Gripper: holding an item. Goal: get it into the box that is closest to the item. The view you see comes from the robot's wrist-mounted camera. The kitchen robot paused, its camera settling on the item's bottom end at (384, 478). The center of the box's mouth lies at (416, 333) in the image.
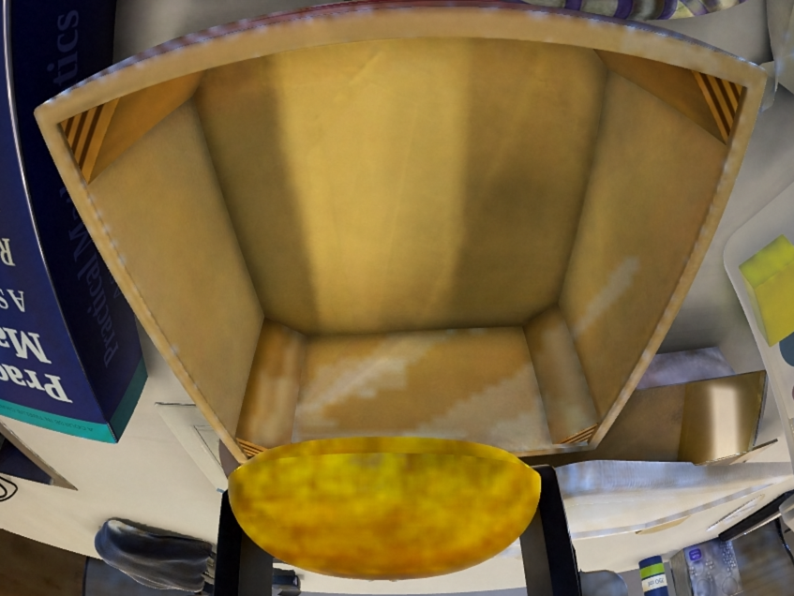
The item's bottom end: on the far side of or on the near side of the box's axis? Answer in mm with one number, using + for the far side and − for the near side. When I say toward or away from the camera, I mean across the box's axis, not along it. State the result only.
23.0

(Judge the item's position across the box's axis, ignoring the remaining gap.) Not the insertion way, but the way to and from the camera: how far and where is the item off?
23.0 mm too far from the camera

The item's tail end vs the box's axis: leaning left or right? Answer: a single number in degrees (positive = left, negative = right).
0.1

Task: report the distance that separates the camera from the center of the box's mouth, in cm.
9.5 cm

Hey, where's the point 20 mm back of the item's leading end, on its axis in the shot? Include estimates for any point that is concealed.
(384, 563)

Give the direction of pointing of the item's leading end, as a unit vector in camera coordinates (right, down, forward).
[0.00, -0.88, 0.48]

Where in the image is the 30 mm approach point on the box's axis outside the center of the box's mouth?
(422, 455)

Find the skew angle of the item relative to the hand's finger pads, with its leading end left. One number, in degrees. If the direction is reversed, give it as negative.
-3.5

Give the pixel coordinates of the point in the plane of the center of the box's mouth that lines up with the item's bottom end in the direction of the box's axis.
(384, 393)

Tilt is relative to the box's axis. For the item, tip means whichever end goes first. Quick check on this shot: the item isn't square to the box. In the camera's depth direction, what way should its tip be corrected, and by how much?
Away from the camera, 11.0°

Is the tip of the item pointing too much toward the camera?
Yes

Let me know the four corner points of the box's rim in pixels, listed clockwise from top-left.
(53, 122), (748, 86), (588, 445), (247, 459)

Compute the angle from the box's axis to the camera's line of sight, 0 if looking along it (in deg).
46.8°

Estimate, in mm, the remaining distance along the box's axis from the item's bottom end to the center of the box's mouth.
24.3 mm
